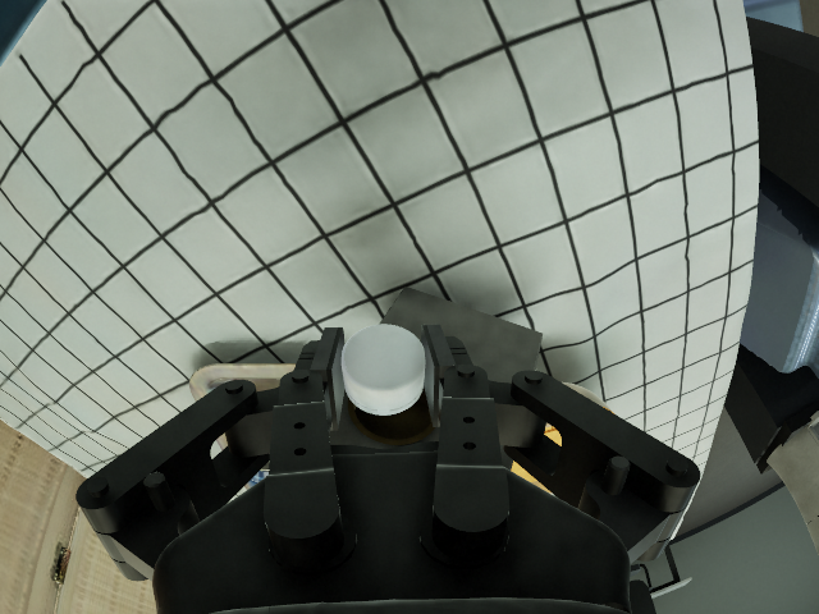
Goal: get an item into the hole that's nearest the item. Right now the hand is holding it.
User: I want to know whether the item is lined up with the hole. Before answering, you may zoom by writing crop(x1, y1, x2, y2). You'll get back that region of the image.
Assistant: crop(290, 320, 490, 520)
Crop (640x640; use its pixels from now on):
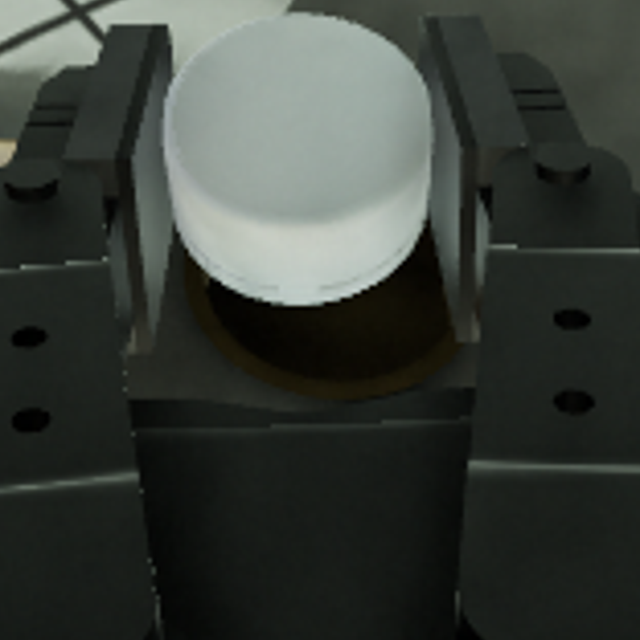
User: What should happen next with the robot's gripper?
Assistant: Tilt the item's rear end 4.7° right and 6.5° to the far side, pivoting on its leading end. Shift the item 5.4 mm right and 1.3 mm to the near side. Then push it straight in.
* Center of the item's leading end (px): (300, 194)
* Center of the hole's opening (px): (333, 271)
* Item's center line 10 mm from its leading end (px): (298, 146)
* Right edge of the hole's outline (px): (462, 288)
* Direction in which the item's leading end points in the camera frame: [-0.03, 0.69, 0.73]
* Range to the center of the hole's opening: 17.1 cm
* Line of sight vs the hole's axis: 36.3°
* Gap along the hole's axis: 13.0 mm
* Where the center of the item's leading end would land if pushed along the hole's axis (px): (292, 257)
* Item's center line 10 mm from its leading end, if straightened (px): (306, 139)
